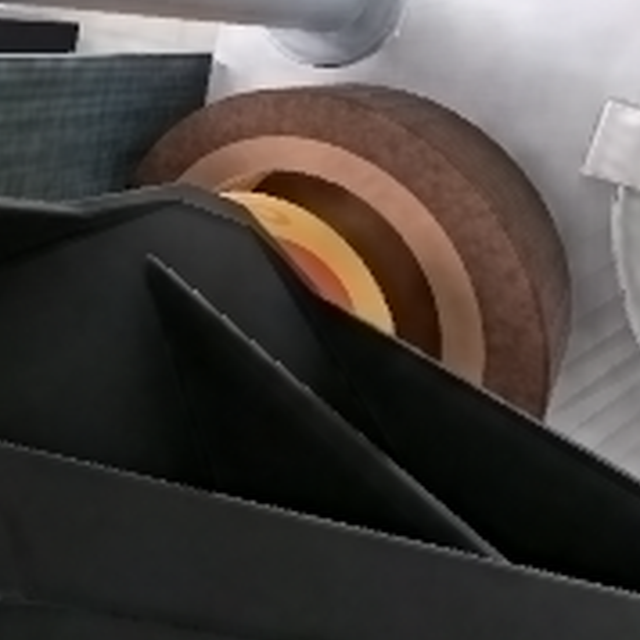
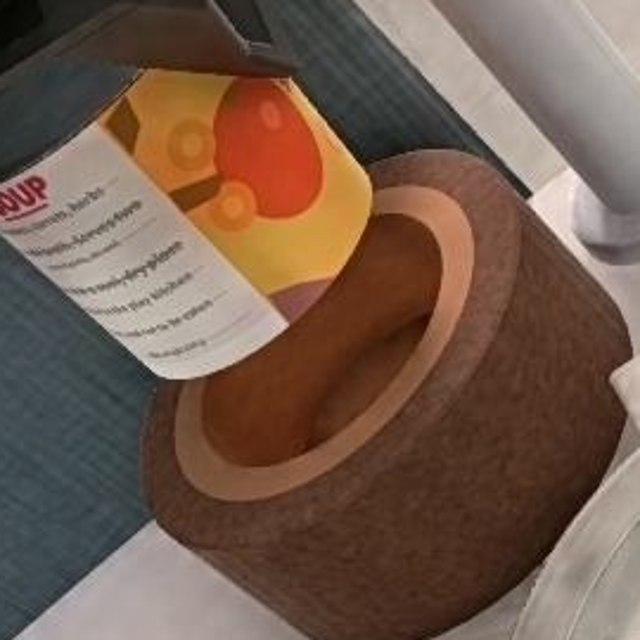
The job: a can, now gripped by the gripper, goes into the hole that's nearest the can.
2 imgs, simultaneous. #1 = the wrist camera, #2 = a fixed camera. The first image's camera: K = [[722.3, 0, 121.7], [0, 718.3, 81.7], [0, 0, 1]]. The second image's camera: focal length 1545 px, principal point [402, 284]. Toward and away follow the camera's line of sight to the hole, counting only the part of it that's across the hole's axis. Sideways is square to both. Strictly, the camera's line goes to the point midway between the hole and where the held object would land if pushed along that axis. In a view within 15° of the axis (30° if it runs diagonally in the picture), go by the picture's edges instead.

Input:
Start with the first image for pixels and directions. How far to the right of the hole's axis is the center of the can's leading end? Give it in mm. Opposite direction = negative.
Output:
3
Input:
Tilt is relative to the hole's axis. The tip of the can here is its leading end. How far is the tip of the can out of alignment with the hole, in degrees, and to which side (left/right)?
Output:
2 degrees, right
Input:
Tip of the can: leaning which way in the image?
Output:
Right
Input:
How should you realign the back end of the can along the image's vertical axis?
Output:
Tilt it down
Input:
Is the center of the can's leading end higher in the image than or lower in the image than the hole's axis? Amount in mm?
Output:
2 mm higher
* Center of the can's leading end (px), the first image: [250, 340]
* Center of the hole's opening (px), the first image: [287, 313]
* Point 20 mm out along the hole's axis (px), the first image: [247, 341]
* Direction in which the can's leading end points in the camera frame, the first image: [0.62, 0.04, 0.78]
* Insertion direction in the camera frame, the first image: [0.60, -0.03, 0.80]
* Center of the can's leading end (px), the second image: [254, 265]
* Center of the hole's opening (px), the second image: [317, 335]
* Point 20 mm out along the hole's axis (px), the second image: [255, 278]
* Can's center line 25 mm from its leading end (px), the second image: [174, 180]
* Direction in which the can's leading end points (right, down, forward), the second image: [0.57, 0.65, 0.50]
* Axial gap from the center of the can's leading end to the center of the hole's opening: 24 mm
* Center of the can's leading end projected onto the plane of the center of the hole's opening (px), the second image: [327, 333]
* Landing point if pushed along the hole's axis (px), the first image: [297, 307]
